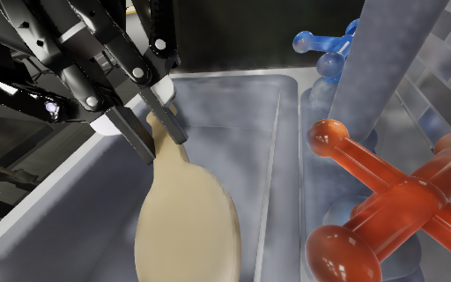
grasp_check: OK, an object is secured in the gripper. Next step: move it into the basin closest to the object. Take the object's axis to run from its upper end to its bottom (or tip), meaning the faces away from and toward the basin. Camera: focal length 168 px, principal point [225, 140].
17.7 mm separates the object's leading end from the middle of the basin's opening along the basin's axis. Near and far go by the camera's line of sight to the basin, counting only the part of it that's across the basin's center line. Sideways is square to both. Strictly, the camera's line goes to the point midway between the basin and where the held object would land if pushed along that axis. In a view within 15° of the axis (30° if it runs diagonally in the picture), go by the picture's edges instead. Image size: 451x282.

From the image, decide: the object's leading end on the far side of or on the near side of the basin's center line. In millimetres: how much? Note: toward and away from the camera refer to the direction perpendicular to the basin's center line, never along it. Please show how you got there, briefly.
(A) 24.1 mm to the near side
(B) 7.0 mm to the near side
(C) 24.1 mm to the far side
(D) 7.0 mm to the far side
Bottom at [171, 160], basin at [177, 151]
Gap along the axis ≈ 17.7 mm
Pushed straight in, it lands at [181, 175]
Its miss has a component of 22.4 px to the near side
Scale that way ≈ 0.93 px/mm
Offset = 22.4 / 0.93 = 24.1 mm
Final answer: A
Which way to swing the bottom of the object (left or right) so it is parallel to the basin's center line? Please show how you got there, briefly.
Bottom at [171, 160]
10 mm back along its center line: [161, 151]
If it were straight, that would be at [164, 151]
The difference has a component of 2.9 px left
At about 1.73 px/mm, that's 2.9 / 1.73 = 1.7 mm
Its upper end leans asin(1.7 / 10) = 10° that way, so its bottom points right
Final answer: Left
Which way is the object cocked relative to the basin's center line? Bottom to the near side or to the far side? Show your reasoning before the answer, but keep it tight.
If it were straight, the object would be seen about 46° from end-on
It's seen about 57° from end-on
Its upper end leans 57 - 46 = 11° to the far side, so its bottom points to the near side
Final answer: Near side
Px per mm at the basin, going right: 1.2
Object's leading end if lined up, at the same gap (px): [169, 136]
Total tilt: 14°
